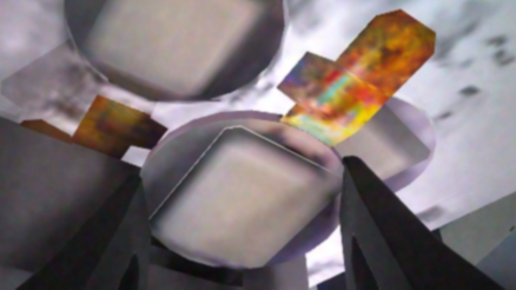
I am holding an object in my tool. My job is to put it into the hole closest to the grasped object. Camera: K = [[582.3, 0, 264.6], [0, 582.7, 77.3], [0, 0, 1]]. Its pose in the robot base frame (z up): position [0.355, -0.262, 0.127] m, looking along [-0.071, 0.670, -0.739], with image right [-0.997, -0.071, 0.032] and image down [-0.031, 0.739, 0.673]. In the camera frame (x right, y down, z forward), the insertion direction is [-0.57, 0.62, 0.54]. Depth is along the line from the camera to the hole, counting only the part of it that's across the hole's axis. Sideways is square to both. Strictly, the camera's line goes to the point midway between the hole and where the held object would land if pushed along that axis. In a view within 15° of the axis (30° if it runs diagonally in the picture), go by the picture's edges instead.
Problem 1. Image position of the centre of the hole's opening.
(169, 259)

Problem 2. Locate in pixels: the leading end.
(192, 256)

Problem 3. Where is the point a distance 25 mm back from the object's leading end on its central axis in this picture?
(255, 186)

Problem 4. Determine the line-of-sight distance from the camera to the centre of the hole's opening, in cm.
13.5 cm

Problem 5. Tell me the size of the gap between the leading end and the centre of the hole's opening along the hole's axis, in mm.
5.9 mm

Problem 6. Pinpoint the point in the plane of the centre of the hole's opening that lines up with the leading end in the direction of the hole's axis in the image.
(178, 268)

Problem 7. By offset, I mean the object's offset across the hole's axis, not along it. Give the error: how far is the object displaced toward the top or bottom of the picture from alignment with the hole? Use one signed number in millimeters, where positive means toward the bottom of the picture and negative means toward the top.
+2.7 mm

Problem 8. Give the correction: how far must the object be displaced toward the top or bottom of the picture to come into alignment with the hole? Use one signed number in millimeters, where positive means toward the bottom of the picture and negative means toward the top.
-2.7 mm

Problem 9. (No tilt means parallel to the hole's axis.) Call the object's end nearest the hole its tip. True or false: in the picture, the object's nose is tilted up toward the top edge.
False

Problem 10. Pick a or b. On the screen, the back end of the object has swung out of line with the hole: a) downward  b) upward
b

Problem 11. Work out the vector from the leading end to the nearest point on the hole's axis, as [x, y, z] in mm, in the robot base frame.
[2.1, -1.2, -1.3]

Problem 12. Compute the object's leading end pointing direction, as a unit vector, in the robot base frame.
[0.49, 0.87, 0.08]

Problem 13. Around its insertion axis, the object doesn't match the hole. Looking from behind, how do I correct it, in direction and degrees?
Counter-clockwise by 5°

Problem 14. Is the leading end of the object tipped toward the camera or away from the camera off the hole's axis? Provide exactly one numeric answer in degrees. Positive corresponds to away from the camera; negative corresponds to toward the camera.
-3

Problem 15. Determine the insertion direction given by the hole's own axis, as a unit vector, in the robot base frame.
[0.51, 0.86, 0.00]

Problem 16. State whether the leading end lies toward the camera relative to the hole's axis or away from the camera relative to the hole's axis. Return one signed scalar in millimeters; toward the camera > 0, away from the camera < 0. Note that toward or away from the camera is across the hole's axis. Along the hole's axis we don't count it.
-0.4

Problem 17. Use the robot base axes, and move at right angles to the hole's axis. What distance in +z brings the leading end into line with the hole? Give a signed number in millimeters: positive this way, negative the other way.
-1.3
